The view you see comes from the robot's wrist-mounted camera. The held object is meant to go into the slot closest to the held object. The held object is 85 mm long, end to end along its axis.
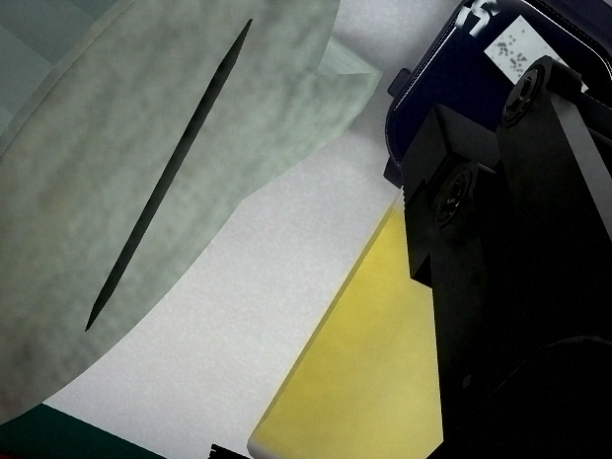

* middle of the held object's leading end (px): (322, 317)
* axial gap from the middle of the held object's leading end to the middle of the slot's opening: 27.9 mm
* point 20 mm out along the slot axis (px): (276, 280)
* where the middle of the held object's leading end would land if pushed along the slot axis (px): (162, 194)
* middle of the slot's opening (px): (160, 191)

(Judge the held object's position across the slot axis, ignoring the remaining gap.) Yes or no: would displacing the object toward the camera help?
Yes
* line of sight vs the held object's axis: 88.6°

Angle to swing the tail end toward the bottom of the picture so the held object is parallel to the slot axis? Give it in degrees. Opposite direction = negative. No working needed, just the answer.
5.4

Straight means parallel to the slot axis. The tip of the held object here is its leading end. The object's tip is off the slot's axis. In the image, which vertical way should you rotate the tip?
Up

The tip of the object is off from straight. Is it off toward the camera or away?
toward
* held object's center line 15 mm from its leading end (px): (416, 376)
